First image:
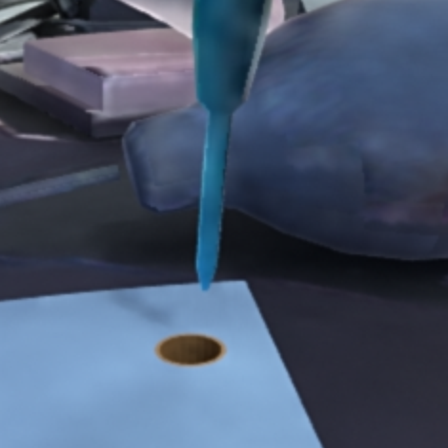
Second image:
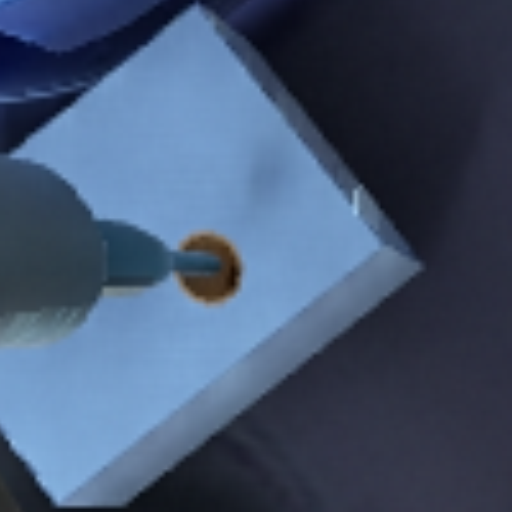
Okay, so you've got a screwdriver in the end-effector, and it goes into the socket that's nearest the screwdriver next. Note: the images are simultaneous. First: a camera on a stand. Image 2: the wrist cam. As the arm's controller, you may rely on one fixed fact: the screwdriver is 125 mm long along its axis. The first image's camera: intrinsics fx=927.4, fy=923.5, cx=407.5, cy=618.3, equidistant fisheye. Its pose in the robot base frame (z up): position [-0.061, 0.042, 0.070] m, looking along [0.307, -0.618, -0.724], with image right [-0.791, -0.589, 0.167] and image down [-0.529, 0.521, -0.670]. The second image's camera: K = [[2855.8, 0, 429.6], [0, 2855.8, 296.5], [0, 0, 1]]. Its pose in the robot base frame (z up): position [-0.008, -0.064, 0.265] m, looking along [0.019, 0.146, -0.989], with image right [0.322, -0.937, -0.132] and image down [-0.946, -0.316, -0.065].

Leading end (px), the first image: (205, 289)
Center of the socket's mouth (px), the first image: (190, 349)
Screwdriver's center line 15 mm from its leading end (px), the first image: (217, 140)
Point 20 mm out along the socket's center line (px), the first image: (201, 144)
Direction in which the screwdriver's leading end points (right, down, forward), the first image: [-0.19, 0.59, 0.79]
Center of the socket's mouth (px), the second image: (208, 268)
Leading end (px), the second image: (219, 264)
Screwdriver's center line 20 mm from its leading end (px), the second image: (144, 260)
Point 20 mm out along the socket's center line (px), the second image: (155, 249)
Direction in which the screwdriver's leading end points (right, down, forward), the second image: [0.22, 0.01, 0.98]
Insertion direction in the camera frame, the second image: [0.13, 0.06, 0.99]
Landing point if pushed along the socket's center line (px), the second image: (232, 269)
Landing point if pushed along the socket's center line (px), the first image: (202, 339)
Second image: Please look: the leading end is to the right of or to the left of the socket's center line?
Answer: Right
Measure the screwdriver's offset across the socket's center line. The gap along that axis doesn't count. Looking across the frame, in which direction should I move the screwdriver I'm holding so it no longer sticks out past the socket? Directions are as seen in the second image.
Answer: To the left.
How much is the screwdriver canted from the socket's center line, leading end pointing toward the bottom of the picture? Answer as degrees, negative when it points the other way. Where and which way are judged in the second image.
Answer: -3
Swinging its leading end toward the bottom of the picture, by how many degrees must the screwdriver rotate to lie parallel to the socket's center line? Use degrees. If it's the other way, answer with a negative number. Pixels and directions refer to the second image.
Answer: 3
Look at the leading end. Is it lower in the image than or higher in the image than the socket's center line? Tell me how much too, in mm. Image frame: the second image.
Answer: 0.2 mm lower
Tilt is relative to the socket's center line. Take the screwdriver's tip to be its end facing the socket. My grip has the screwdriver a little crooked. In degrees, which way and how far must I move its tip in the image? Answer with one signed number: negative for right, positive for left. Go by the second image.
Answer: 5°
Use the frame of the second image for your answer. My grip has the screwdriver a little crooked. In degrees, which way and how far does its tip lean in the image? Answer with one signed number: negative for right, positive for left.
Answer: -5°
